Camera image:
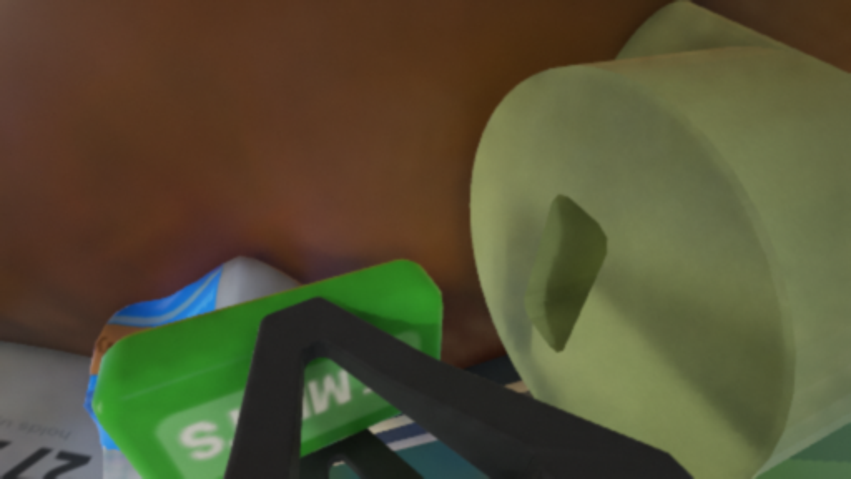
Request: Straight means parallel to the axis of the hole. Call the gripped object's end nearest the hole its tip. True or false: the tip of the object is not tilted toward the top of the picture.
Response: False

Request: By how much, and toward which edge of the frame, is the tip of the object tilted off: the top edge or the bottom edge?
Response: 2° toward the top edge

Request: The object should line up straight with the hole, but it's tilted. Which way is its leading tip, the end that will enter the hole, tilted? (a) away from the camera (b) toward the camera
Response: a

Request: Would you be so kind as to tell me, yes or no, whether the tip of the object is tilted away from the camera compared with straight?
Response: Yes

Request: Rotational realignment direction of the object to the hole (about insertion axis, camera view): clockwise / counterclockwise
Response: clockwise

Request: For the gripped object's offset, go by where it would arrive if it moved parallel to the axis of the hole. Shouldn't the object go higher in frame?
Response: Yes

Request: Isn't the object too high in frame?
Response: No

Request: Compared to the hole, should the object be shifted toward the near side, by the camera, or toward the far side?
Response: Toward the near side, 20.8 mm.

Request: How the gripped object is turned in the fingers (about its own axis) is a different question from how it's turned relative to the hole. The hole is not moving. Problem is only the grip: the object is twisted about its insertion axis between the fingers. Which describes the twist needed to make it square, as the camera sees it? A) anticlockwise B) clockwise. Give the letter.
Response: B
